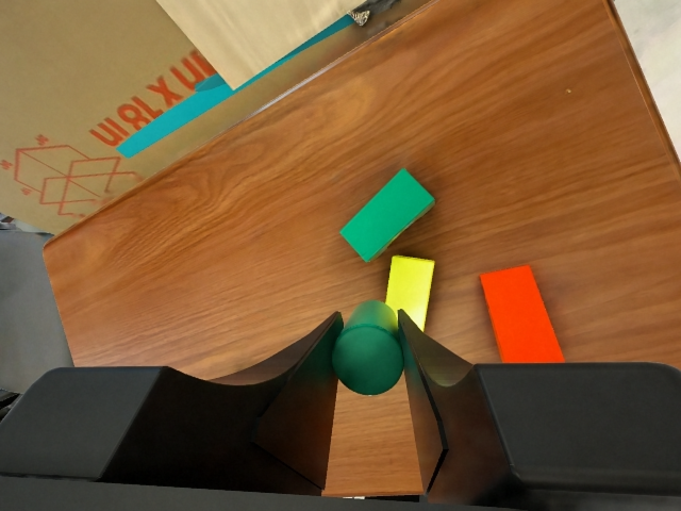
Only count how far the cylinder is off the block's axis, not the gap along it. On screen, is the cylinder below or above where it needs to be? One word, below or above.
below
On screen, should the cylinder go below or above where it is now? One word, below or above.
above
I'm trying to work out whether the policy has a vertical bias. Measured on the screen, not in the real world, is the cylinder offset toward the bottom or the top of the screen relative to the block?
Bottom
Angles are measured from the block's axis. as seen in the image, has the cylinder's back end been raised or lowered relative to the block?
it's been raised.
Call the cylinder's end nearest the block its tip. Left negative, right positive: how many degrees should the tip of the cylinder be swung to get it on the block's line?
11°
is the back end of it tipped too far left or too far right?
right
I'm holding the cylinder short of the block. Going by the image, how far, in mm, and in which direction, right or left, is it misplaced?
16.5 mm, left
